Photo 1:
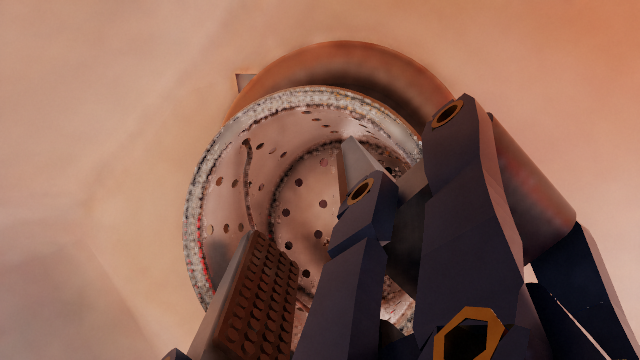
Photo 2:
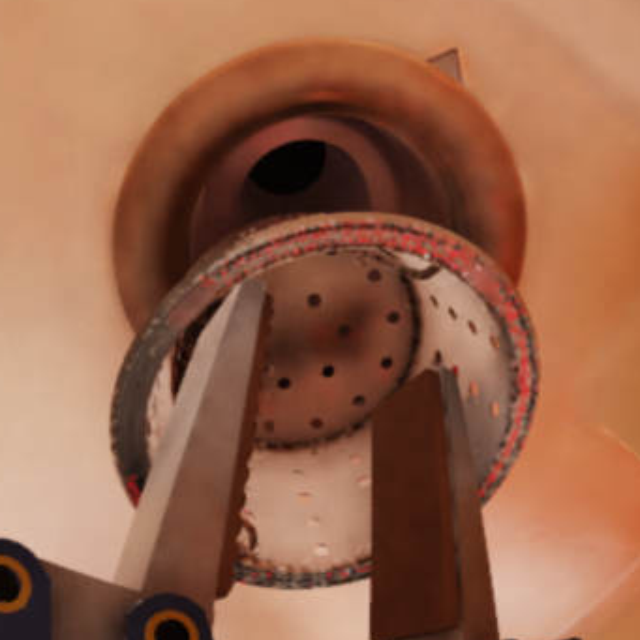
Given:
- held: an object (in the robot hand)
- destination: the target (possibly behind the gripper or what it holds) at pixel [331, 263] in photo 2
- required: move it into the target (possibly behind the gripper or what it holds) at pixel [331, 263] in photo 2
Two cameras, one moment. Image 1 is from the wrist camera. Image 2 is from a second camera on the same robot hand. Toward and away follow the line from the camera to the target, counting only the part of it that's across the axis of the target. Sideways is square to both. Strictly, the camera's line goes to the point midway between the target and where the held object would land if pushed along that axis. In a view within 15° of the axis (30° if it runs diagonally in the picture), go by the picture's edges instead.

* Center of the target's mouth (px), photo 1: [331, 183]
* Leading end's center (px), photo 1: [346, 223]
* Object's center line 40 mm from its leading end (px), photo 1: [304, 228]
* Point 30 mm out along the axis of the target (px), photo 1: [305, 188]
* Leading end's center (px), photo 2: [298, 342]
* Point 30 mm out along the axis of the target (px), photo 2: [352, 315]
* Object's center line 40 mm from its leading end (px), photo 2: [342, 436]
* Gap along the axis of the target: 15.2 mm
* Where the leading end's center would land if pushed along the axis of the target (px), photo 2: [293, 314]
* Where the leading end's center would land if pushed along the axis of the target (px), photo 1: [356, 218]
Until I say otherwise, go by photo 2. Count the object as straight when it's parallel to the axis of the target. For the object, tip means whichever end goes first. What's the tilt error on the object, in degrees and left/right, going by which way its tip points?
7° left
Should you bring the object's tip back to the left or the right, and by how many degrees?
The right, 7°
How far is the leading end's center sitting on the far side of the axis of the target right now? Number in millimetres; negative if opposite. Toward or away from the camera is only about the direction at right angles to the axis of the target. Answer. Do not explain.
10.9
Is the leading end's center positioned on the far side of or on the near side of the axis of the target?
Far side
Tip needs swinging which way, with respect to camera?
Toward the camera.
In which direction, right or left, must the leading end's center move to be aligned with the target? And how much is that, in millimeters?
Right, 13.2 mm
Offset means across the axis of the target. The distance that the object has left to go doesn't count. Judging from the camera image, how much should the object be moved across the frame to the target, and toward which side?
13.2 mm toward the right
